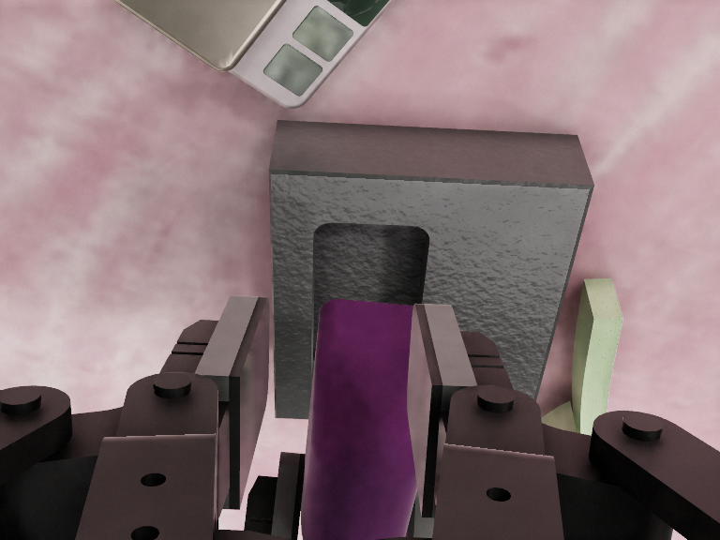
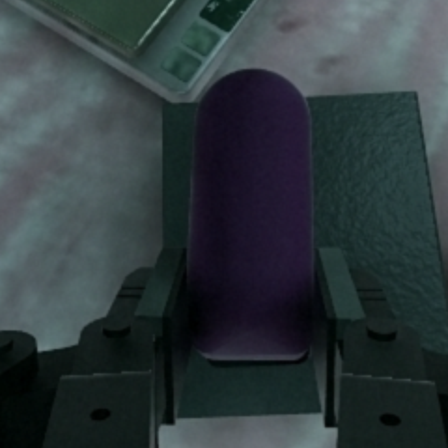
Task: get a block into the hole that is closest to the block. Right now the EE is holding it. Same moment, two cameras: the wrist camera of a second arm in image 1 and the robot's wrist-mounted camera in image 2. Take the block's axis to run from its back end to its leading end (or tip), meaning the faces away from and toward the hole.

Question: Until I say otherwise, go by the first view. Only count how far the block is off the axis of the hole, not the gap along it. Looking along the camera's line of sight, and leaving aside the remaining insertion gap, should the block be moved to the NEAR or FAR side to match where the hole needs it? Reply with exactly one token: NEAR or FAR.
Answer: NEAR
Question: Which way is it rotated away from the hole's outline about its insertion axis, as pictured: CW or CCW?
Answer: CW
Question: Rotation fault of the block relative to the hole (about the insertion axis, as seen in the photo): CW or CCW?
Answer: CW
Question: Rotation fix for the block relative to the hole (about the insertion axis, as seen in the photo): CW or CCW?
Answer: CCW
